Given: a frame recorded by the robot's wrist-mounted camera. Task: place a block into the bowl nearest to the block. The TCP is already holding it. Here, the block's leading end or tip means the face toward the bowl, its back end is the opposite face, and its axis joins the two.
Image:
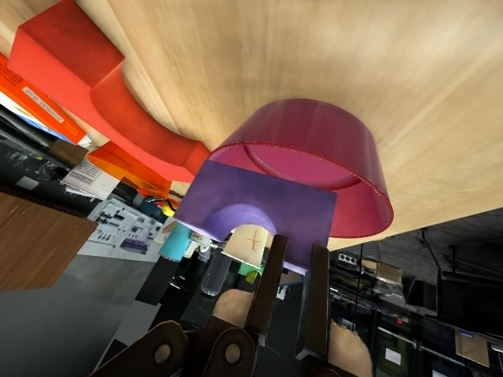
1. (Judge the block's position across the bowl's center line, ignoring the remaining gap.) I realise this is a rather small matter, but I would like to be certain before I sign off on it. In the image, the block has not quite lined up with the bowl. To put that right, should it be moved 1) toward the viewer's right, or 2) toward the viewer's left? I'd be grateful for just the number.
1
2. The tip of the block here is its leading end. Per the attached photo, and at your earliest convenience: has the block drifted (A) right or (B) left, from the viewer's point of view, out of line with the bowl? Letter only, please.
B
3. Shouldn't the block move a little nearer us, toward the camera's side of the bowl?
No
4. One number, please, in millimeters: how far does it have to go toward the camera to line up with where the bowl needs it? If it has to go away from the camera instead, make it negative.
-14.8 mm
